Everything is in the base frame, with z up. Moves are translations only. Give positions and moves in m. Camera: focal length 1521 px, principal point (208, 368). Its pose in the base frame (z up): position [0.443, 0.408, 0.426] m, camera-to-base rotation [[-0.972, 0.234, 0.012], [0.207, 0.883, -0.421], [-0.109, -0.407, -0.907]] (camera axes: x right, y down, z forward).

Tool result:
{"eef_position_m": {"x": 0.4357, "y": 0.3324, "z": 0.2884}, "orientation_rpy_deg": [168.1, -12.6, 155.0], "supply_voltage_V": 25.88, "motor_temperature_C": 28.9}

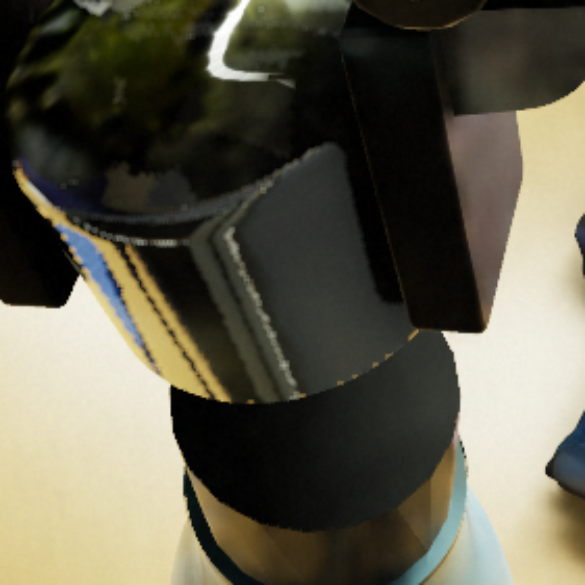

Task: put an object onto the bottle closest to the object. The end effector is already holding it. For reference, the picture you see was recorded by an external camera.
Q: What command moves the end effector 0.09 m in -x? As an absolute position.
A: {"x": 0.3457, "y": 0.3324, "z": 0.2884}
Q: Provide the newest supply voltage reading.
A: 25.88 V
